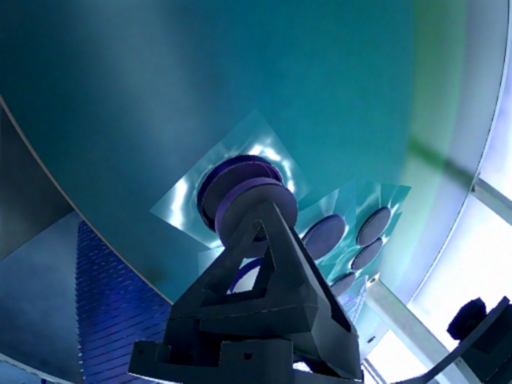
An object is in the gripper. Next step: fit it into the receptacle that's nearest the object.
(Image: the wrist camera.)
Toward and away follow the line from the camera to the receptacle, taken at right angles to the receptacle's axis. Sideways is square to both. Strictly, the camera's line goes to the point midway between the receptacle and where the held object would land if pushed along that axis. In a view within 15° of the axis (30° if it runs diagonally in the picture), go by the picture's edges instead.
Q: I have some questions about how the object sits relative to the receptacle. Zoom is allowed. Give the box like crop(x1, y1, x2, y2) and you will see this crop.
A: crop(190, 130, 360, 300)
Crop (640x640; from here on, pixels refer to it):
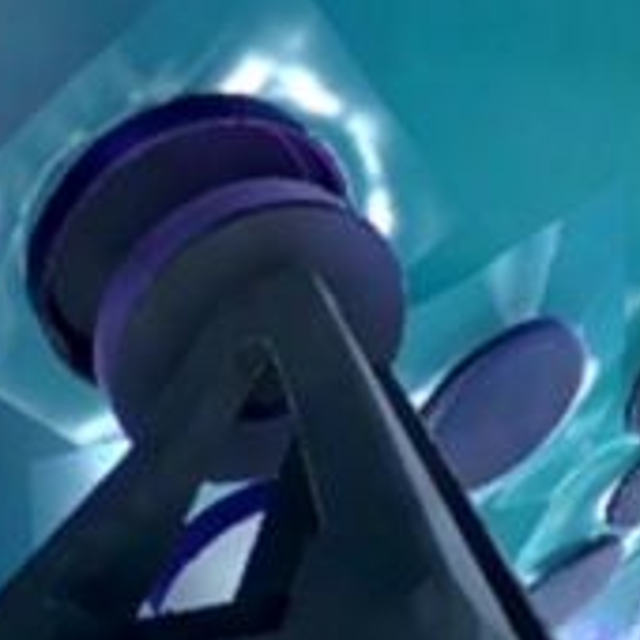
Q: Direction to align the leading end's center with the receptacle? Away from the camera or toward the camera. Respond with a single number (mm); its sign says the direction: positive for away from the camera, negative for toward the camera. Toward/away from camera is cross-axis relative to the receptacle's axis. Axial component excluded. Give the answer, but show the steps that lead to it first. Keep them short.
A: Leading end at [241, 321], receptacle at [204, 268]
Gap along the axis ≈ 11.3 mm
Pushed straight in, it lands at [213, 284]
Its miss has a component of 18.4 px away from the camera
Scale that way ≈ 3.91 px/mm
Offset = 18.4 / 3.91 = 4.7 mm
=> -4.7
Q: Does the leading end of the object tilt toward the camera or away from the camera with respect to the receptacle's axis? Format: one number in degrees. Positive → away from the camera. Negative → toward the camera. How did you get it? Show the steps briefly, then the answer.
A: Leading end at [241, 321]
10 mm back along its center line: [265, 349]
If it were straight, that would be at [267, 356]
The difference has a component of 6.3 px toward the camera
At about 3.8 px/mm, that's 6.3 / 3.8 = 1.7 mm
Its tail end leans asin(1.7 / 10) = 10° that way, so its leading end points away from the camera
=> 10
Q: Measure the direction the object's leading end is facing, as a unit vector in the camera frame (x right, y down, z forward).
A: [-0.42, -0.40, 0.82]
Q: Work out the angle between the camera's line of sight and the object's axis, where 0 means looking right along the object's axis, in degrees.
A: 38
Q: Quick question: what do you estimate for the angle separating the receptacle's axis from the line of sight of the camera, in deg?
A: 44
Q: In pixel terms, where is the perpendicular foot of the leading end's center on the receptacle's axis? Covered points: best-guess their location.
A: [231, 305]
